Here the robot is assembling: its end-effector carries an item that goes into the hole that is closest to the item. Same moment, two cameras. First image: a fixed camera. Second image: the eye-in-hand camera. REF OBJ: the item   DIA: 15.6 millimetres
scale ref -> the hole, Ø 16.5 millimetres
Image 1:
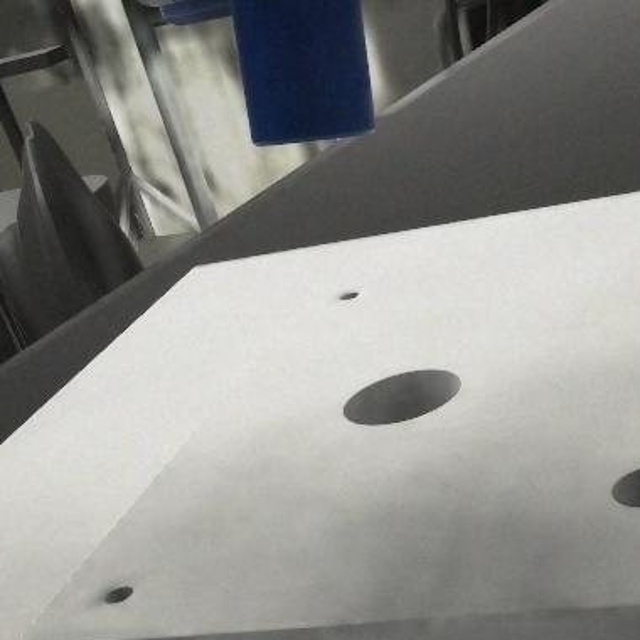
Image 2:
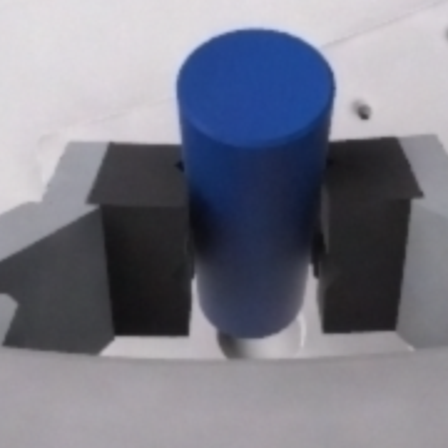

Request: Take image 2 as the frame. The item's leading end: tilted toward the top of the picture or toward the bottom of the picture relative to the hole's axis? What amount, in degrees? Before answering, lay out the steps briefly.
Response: Leading end at [251, 293]
30 mm back along its center line: [253, 186]
If it were straight, that would be at [255, 239]
The difference has a component of 55.2 px toward the top of the picture
At about 8.15 px/mm, that's 55.2 / 8.15 = 6.8 mm
Its upper end leans asin(6.8 / 30) = 13° that way, so its leading end points toward the bottom of the picture
Answer: 13° down
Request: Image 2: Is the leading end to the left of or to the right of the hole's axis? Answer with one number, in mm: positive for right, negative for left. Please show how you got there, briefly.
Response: Leading end at [251, 293], hole at [261, 330]
Gap along the axis ≈ 35.5 mm
Pushed straight in, it lands at [248, 329]
Its miss has a component of 12.7 px left
Scale that way ≈ 5.31 px/mm
Offset = 12.7 / 5.31 = 2.4 mm
Answer: -2.4
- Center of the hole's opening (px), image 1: [402, 395]
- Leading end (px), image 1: [315, 139]
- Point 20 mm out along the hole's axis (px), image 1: [362, 257]
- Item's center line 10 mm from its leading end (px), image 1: [303, 54]
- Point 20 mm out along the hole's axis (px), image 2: [264, 312]
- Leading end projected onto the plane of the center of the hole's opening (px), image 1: [389, 394]
